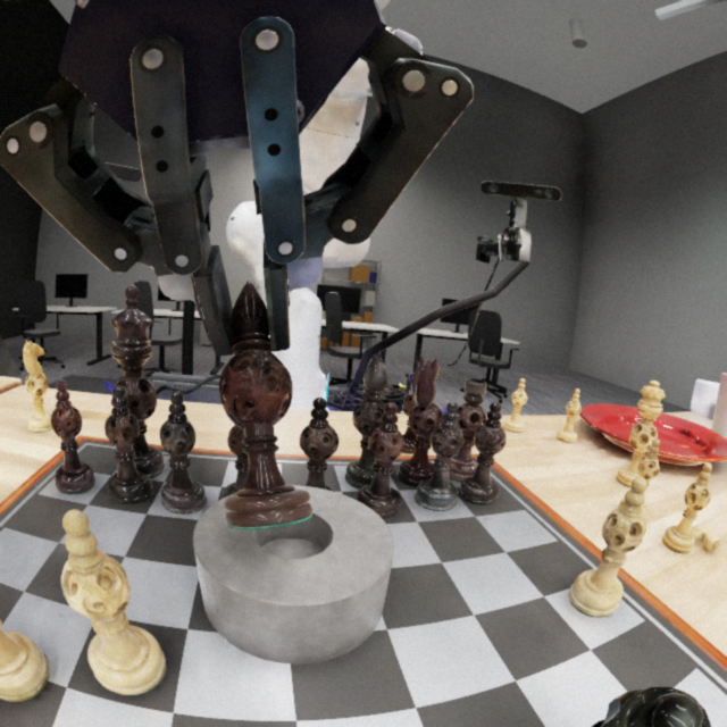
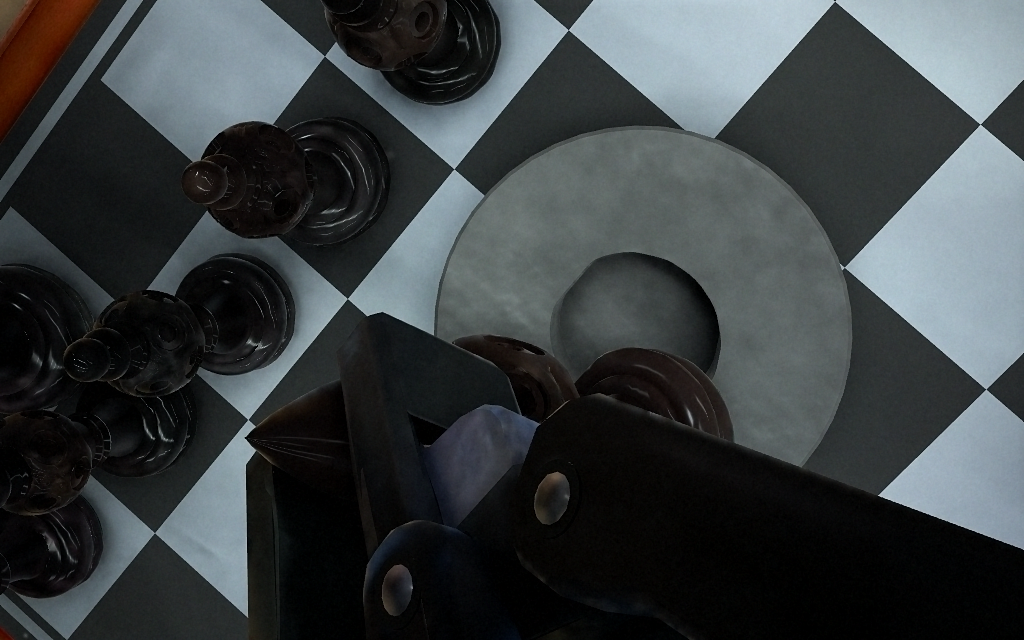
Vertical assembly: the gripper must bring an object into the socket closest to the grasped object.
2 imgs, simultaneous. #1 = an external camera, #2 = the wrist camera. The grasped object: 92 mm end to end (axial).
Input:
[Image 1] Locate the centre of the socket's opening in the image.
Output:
(293, 532)
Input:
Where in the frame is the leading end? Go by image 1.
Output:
(270, 522)
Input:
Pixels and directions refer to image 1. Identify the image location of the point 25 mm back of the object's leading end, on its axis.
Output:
(260, 451)
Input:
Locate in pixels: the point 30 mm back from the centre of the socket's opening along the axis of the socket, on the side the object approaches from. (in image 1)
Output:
(295, 465)
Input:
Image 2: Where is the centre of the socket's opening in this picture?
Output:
(635, 337)
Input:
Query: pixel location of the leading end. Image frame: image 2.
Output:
(657, 438)
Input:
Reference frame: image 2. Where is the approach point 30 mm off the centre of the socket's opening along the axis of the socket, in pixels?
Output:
(625, 363)
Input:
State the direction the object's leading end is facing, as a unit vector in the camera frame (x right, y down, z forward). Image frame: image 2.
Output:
[0.59, 0.09, 0.80]
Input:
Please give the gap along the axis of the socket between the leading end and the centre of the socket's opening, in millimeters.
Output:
14.4 mm
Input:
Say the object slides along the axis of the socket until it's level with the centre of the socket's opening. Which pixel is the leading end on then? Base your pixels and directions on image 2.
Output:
(660, 420)
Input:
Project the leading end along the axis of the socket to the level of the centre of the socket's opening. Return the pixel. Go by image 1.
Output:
(270, 554)
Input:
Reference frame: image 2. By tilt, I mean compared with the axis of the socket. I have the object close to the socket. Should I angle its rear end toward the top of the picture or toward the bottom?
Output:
Bottom
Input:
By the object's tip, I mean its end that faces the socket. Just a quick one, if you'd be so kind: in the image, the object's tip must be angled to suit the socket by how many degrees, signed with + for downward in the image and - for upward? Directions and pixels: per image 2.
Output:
-11.3°
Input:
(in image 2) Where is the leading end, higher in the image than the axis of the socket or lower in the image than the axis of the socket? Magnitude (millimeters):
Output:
Lower, 16.0 mm
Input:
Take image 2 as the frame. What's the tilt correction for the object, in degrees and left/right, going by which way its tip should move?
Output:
26.7° left
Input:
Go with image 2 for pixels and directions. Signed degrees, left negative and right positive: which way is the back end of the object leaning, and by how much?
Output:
-26.7°
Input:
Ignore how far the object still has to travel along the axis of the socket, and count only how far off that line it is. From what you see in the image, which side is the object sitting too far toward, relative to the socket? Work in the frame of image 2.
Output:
The right
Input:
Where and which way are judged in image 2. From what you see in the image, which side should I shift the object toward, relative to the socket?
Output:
The left
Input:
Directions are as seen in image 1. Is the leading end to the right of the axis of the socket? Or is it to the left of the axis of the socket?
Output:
Left
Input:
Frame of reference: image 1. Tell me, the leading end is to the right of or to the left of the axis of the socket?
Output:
Left
